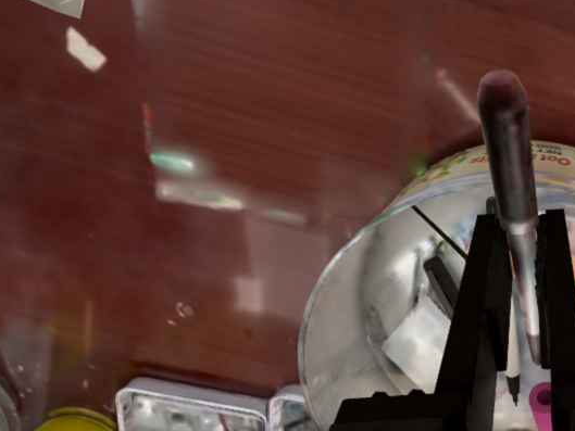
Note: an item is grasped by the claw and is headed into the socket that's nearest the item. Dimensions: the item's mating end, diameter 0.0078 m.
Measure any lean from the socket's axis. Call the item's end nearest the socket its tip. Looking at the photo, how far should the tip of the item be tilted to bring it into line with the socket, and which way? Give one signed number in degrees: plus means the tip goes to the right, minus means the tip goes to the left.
3°
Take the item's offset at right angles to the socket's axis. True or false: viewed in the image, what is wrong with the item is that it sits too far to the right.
True
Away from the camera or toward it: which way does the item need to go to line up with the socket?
toward
